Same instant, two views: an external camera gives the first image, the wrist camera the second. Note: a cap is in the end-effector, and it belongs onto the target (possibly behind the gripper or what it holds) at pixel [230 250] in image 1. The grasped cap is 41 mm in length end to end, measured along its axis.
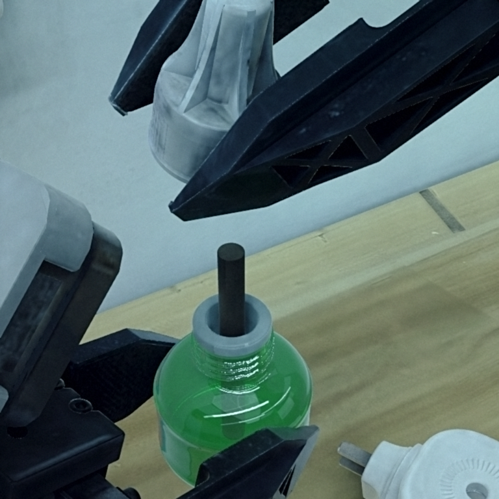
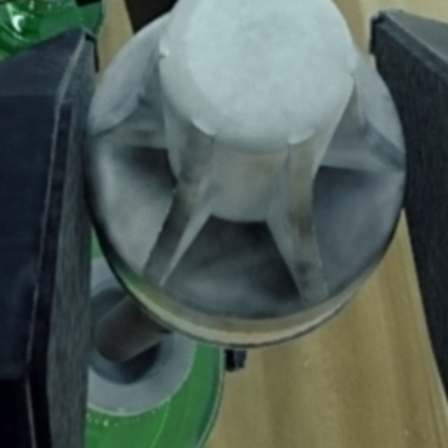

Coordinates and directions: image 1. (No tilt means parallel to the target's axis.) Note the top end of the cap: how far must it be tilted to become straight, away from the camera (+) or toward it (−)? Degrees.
13°

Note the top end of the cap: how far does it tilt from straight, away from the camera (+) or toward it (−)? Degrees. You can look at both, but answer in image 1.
-13°

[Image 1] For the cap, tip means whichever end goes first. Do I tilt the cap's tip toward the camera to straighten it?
Yes.

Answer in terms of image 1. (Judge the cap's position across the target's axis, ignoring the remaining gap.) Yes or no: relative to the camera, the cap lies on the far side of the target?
No

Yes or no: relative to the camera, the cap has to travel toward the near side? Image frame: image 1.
No

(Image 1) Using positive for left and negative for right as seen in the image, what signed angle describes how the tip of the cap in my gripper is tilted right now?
10°

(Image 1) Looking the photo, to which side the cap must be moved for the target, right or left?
Right

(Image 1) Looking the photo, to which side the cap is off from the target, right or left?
Left

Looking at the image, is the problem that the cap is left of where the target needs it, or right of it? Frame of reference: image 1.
It's left of it.
